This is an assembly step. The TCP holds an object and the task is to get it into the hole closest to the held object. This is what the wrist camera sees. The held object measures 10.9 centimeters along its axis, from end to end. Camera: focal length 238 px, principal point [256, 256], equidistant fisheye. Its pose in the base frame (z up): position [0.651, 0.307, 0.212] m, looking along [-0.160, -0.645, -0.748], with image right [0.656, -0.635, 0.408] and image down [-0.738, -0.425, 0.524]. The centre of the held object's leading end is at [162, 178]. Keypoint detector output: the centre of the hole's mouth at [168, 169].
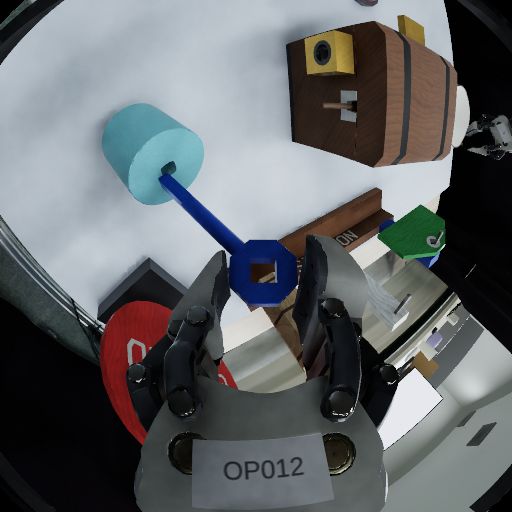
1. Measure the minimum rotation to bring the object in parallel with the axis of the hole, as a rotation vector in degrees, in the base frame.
[-1, -1, -1]

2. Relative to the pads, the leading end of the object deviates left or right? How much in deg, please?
Left, 46°

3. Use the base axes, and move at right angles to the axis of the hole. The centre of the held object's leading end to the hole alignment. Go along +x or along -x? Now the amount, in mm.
+x, 6.9 mm

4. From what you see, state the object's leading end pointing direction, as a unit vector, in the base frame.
[-0.03, 0.56, -0.82]

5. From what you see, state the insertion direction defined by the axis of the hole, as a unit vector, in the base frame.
[0.00, 0.55, -0.84]

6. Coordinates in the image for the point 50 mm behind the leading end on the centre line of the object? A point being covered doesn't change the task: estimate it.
[209, 222]

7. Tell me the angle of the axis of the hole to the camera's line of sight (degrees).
45°

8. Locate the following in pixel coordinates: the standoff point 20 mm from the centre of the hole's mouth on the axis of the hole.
[184, 184]

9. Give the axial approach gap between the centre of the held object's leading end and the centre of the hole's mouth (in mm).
2.5 mm

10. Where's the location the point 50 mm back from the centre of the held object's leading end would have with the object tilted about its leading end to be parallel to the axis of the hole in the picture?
[207, 223]

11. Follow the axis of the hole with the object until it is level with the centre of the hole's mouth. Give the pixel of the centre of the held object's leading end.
[161, 176]
